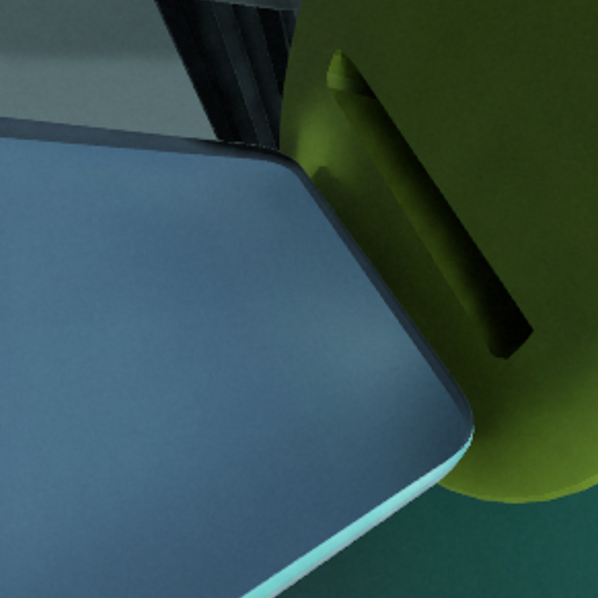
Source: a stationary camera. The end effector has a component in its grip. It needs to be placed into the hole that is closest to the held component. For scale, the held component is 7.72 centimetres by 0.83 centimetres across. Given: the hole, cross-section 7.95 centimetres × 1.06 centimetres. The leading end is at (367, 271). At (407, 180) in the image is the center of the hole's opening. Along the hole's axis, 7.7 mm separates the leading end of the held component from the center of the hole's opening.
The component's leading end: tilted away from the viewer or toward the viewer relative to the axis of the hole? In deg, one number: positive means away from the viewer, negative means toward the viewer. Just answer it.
1
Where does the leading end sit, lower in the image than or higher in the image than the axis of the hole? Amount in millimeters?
lower, 17.4 mm
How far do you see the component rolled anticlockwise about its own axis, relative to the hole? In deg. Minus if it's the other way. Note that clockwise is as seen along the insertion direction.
8
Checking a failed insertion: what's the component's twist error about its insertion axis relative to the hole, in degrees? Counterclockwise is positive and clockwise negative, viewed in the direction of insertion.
8°
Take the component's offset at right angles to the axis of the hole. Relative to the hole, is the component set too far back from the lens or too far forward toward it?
Too far back from the lens, 3.4 mm.
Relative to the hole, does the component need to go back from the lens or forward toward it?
Forward toward the lens, 3.4 mm.
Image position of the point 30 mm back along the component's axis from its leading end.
(157, 300)
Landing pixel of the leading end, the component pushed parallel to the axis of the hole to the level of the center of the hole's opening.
(401, 267)
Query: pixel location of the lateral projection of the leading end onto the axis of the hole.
(371, 177)
